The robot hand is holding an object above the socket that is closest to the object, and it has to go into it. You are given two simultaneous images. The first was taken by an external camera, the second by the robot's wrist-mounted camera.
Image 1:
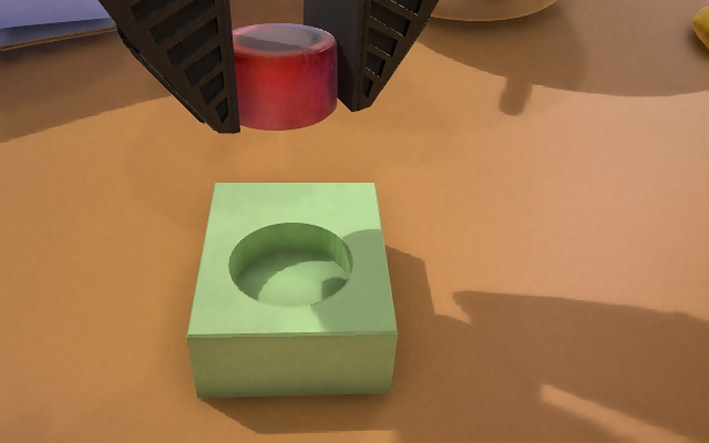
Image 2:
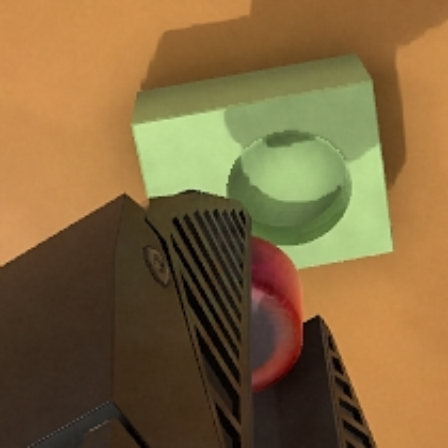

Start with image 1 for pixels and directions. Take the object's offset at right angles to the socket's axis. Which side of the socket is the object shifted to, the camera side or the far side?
The far side, 13.8 mm.
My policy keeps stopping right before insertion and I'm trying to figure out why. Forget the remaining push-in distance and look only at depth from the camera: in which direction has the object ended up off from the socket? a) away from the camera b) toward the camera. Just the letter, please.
a
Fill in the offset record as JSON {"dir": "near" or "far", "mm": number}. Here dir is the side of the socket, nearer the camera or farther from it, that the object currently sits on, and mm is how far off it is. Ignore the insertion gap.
{"dir": "far", "mm": 13.8}
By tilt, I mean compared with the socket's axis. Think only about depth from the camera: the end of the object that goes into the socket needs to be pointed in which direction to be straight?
Away from the camera
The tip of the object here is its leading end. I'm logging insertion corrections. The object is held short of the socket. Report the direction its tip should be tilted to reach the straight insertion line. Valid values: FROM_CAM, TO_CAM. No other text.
FROM_CAM
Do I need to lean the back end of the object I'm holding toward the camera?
Yes.
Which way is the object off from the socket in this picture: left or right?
left
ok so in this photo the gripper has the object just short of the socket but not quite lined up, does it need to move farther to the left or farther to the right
farther to the right
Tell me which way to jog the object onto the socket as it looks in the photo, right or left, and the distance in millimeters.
Right, 1.6 millimeters
